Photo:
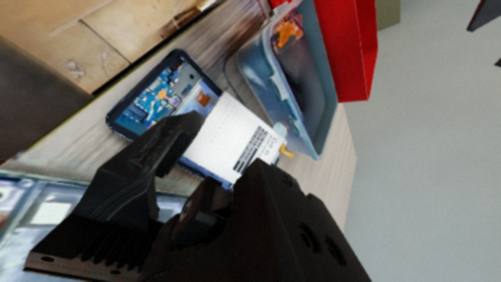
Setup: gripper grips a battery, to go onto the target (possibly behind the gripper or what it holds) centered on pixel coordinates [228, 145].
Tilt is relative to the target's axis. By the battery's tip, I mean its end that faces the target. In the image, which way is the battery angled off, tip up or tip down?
Tip up
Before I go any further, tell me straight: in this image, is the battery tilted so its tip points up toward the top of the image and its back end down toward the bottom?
Yes
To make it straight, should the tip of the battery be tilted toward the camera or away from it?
The tip should be tilted 21.2° toward the camera.
